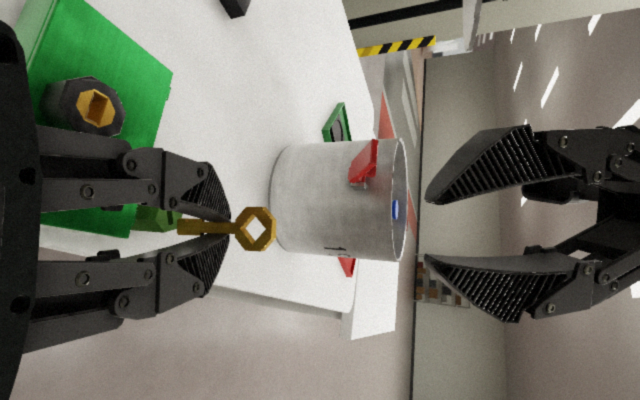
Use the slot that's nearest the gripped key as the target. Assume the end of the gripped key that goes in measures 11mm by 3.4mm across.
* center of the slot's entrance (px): [170, 216]
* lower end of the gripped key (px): [177, 226]
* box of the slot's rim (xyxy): [166, 206, 173, 225]
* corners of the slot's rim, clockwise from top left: [166, 208], [171, 206], [173, 223], [168, 225]
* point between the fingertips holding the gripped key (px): [219, 227]
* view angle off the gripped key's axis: 42 degrees
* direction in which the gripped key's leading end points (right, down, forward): [-0.92, 0.01, 0.38]
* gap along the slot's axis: 4.5 mm
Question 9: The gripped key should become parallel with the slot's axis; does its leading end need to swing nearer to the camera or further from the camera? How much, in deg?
nearer, 1 degree
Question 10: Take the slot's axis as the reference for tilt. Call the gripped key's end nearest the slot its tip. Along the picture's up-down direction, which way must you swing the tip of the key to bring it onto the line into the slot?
Upward
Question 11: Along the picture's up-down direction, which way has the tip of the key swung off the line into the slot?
Downward
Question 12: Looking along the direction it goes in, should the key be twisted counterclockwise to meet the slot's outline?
Yes.
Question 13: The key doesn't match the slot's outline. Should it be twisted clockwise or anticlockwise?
anticlockwise
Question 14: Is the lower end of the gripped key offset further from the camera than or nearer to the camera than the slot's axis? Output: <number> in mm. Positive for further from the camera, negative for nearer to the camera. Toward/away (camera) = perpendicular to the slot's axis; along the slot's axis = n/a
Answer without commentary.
+2.9
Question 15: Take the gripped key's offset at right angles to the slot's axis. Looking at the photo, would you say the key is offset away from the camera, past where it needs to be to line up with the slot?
Yes
